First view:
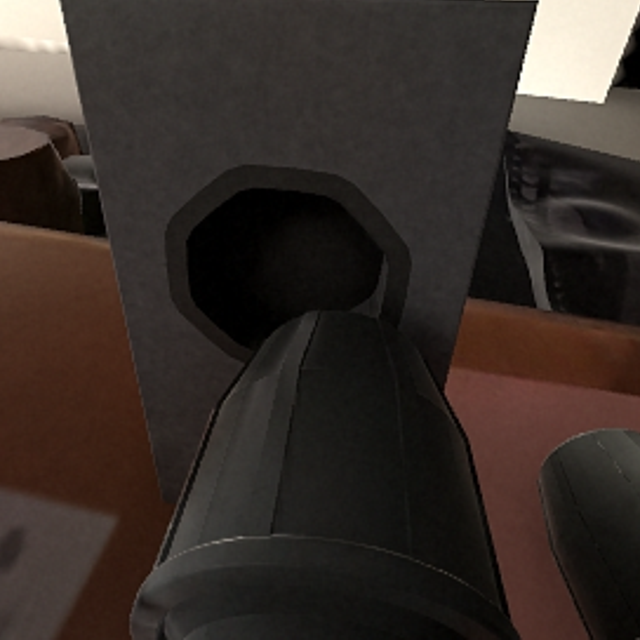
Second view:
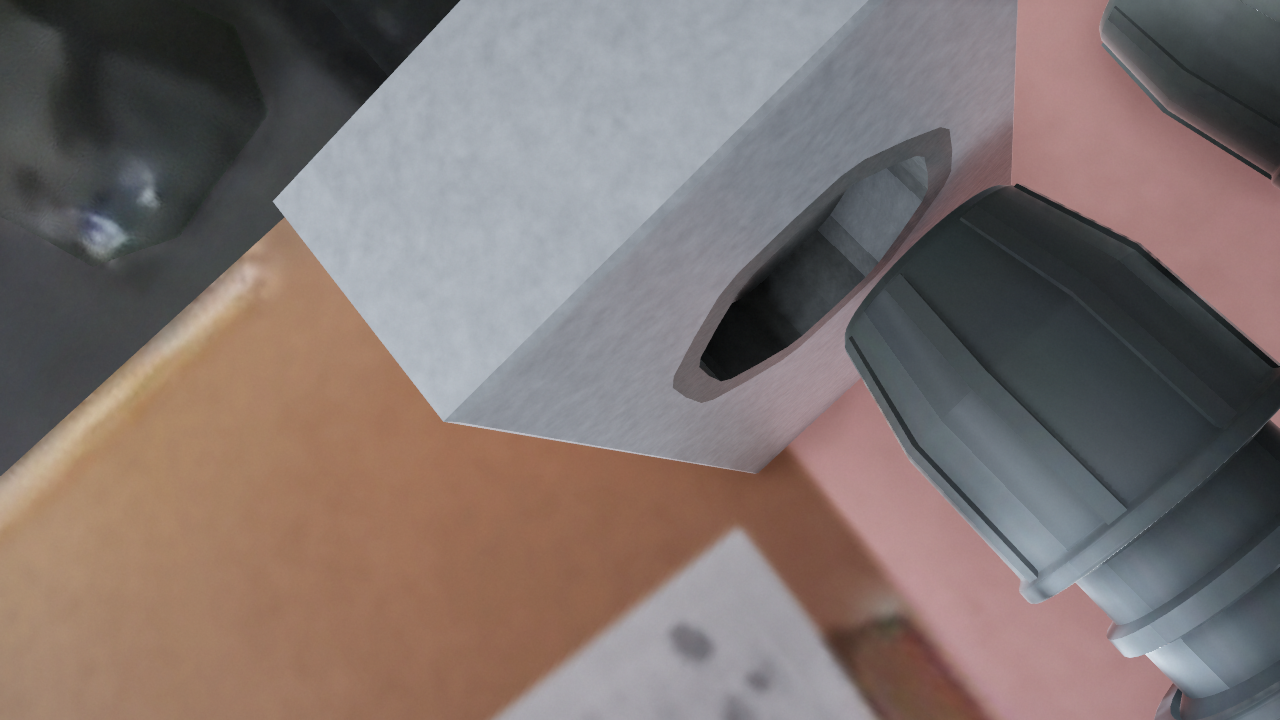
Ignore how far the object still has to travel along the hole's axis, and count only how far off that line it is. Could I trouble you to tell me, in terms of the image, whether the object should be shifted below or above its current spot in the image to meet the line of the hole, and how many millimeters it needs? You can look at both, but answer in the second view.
Below, 12 mm

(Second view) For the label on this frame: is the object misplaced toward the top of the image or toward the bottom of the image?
Top

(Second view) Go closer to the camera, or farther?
Closer.

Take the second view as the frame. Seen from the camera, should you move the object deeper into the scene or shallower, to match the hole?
Shallower

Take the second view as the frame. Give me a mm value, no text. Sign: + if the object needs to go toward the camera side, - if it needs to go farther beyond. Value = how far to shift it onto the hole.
18
